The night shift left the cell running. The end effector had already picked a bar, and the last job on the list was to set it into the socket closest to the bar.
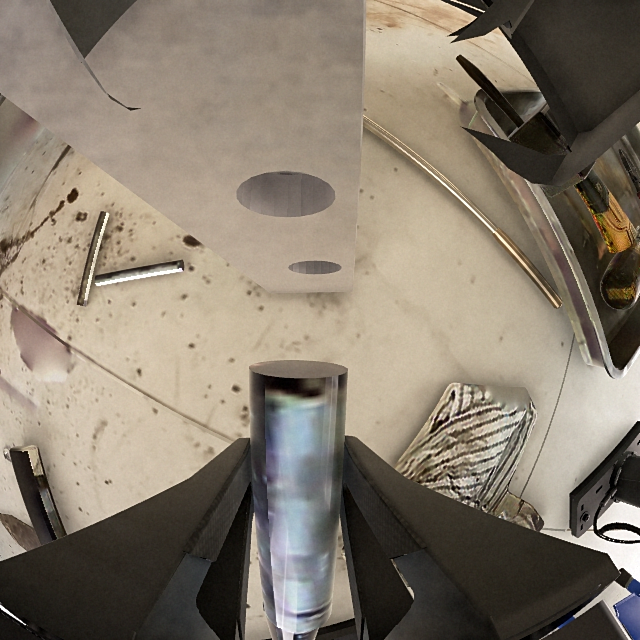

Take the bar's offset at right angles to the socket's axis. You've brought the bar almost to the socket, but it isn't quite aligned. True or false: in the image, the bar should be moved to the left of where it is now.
True

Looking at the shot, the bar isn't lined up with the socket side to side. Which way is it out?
Right

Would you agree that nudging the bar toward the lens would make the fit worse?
No

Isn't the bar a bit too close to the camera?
No

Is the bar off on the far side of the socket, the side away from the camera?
Yes

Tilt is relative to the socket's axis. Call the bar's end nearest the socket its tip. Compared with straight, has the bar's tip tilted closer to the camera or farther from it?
Closer to the camera.

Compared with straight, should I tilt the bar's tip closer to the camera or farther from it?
Farther from the camera.

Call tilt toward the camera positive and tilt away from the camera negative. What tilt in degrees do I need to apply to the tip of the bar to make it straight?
-7°
